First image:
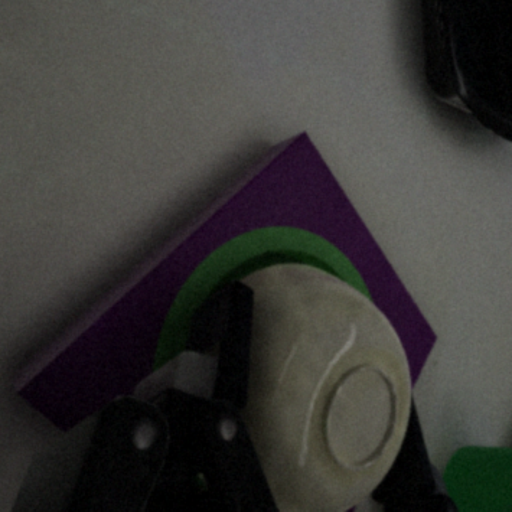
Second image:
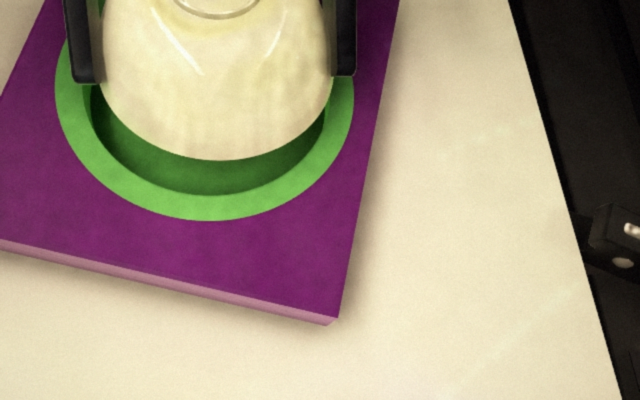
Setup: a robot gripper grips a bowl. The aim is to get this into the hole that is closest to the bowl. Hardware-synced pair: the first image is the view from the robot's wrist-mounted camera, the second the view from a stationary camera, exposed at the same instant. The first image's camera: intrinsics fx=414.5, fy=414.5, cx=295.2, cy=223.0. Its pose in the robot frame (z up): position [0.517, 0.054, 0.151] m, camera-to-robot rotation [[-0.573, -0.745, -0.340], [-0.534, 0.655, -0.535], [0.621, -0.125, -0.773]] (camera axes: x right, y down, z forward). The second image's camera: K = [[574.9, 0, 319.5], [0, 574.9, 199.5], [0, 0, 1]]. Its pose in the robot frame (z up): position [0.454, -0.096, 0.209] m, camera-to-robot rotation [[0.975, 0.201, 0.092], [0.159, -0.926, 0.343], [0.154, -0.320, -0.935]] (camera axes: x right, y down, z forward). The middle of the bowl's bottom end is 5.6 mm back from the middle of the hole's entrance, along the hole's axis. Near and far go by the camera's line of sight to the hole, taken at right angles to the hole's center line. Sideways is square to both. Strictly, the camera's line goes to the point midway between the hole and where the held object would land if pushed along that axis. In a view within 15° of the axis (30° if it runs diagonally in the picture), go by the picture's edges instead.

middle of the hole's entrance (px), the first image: (290, 365)
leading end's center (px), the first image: (288, 379)
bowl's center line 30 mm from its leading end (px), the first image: (346, 406)
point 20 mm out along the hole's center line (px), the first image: (327, 373)
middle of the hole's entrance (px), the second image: (210, 82)
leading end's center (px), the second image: (218, 60)
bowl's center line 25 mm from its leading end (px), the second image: (216, 10)
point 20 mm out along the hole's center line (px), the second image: (209, 51)
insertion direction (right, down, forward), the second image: [-0.15, 0.32, 0.93]
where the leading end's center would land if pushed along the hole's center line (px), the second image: (218, 69)
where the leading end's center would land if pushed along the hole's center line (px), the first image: (279, 376)
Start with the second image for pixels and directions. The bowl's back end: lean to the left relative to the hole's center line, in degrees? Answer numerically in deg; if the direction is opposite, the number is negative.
1
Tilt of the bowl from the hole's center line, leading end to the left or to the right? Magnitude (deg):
right, 1°
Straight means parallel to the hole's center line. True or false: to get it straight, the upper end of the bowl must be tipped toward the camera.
True
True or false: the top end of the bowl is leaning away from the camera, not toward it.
True
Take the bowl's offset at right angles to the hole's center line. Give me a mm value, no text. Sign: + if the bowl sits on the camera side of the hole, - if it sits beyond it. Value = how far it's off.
-5
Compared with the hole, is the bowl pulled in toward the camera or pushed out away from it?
Pushed out
